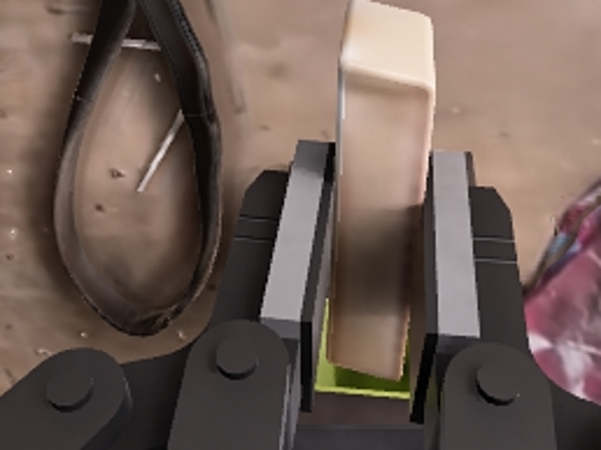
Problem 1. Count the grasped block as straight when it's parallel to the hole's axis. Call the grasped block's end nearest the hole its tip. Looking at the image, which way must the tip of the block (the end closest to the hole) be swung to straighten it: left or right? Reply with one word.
right

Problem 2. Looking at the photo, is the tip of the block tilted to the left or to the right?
To the left.

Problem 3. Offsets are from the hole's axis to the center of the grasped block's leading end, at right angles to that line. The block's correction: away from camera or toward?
Away from the camera.

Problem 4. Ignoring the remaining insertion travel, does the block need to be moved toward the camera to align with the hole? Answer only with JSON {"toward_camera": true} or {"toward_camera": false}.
{"toward_camera": false}

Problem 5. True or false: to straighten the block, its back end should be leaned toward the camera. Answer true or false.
false

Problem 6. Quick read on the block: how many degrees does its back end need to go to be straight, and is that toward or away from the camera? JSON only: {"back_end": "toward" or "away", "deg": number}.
{"back_end": "away", "deg": 11}
